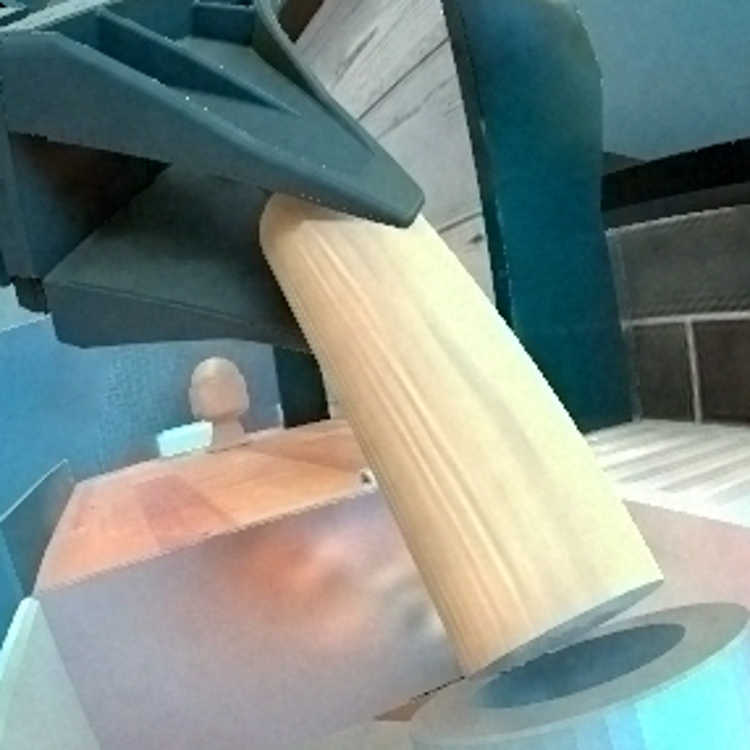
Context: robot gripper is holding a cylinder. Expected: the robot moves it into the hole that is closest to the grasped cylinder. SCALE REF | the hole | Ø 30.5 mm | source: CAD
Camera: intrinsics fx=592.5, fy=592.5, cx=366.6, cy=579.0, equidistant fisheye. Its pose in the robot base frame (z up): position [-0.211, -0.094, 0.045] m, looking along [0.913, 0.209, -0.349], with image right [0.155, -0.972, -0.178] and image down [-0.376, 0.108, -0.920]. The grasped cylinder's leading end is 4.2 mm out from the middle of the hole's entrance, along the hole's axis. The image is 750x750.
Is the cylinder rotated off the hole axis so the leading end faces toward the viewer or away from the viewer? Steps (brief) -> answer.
If it were straight, the cylinder would be seen about 81° from end-on
It's seen about 95° from end-on
Its tail end leans 95 - 81 = 14° away from the viewer, so its leading end points toward the viewer
Answer: Toward
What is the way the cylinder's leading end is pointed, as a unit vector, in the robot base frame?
[-0.55, -0.34, -0.76]
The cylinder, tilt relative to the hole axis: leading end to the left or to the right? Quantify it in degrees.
8 deg right
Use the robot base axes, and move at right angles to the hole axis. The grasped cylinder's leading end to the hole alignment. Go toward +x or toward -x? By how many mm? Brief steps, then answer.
Move to the right ≈ 0.0 mm, along [0.00, -0.97, 0.24]
Move away from the viewer ≈ -0.3 mm, along [0.94, -0.08, -0.34]
x: 0.0 × 0.0 + -0.3 × 0.94 = -0.3 mm
Answer: 0.3 mm -x
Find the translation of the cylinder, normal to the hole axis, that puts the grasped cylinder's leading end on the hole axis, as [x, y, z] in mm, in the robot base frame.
[-0.3, 0.0, 0.1]
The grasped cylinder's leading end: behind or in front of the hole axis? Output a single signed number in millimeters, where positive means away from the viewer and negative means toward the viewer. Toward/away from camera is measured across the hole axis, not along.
0.3
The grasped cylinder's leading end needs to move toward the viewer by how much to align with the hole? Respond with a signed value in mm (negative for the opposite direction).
0.3
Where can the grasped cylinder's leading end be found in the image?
[568, 633]
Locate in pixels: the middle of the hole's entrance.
[577, 663]
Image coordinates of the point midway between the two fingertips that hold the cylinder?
[394, 286]
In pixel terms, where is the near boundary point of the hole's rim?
[585, 690]
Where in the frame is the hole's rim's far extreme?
[571, 644]
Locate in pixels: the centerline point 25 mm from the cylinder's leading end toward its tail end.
[487, 477]
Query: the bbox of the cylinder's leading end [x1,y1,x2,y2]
[468, 579, 664, 681]
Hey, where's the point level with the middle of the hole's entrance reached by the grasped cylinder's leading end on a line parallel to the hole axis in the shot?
[577, 662]
